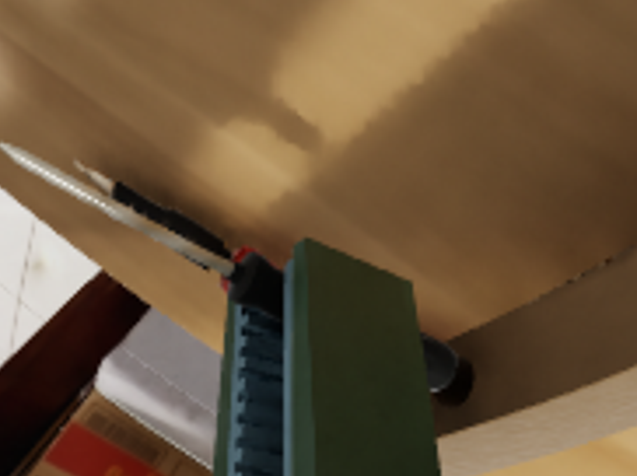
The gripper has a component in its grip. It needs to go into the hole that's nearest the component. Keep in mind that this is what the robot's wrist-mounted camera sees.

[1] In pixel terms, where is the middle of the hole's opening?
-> [453, 382]
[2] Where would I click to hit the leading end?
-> [443, 370]
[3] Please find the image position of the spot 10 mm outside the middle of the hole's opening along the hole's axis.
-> [419, 372]
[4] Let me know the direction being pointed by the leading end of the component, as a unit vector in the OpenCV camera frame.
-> [0.78, 0.49, 0.40]
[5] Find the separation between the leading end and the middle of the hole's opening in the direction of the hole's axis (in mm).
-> 3.3
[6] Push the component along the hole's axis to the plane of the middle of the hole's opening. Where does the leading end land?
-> [454, 373]
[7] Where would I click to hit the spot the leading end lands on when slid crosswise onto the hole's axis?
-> [442, 379]
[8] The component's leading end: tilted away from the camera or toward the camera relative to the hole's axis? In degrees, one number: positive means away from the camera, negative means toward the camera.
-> -4
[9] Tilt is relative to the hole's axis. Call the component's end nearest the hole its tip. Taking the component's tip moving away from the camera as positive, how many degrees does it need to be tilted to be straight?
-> 4°
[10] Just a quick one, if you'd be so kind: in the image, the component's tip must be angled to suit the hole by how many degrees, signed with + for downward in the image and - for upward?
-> -6°
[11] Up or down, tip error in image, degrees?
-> Down 6°
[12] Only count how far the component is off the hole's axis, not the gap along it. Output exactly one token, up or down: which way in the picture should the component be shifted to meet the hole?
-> down
